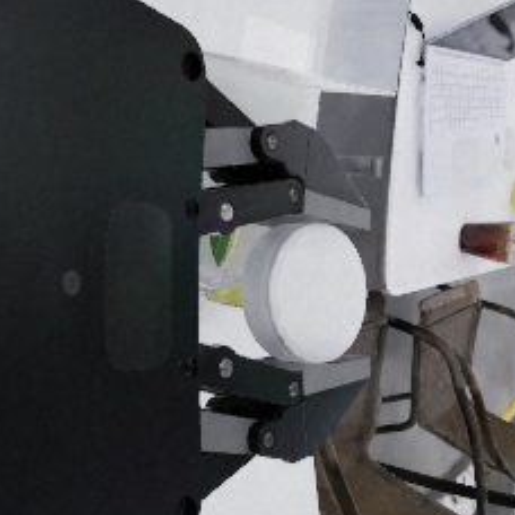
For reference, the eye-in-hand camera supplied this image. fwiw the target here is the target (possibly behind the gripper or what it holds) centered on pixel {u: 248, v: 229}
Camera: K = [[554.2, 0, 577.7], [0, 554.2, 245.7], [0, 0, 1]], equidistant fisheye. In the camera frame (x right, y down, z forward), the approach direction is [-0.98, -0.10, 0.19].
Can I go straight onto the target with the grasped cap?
Not yet. Swing the grasped cap's rear end 7 degrees toward the bottom of the picture and 9 degrees to the far side, pivoting on its leading end. Move the grasped cap 15.6 mm toward the top of the picture and 4.5 mm to the near side. Then guide it straight on.

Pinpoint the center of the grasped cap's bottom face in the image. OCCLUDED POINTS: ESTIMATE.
[294, 292]

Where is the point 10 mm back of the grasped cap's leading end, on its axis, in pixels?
[318, 292]

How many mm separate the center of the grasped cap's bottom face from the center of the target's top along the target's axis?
18.4 mm

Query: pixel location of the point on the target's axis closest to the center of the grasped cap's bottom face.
[292, 235]

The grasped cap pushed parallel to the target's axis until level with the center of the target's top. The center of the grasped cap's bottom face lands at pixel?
[250, 283]

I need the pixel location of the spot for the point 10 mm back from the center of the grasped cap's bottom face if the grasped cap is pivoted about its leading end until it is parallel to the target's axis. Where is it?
[321, 297]
